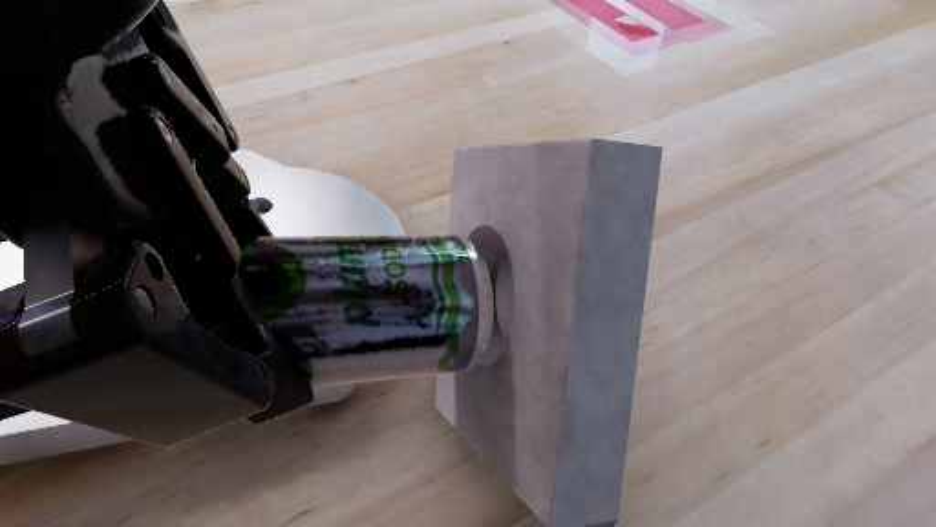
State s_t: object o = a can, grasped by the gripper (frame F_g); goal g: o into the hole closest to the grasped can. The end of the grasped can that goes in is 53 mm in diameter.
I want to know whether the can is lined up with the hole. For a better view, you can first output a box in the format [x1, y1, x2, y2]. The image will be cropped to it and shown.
[200, 130, 540, 470]
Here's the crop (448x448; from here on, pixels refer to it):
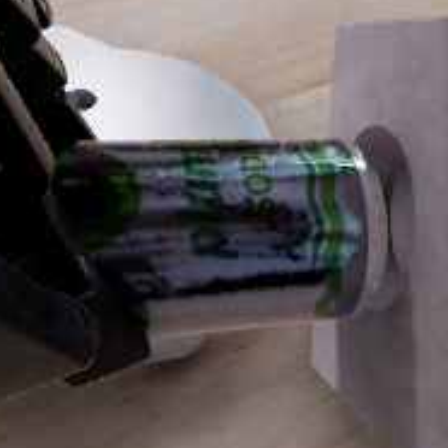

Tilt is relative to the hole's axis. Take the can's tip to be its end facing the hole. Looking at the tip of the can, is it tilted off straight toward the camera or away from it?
Toward
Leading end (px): (358, 226)
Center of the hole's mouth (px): (371, 216)
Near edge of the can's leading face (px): (390, 226)
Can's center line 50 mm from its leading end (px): (190, 236)
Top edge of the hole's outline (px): (371, 125)
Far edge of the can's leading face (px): (331, 225)
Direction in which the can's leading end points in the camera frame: [0.93, -0.03, 0.37]
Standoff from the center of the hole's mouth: 3.3 mm
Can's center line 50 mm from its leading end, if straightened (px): (191, 226)
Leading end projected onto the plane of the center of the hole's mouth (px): (368, 226)
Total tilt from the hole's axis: 4 deg
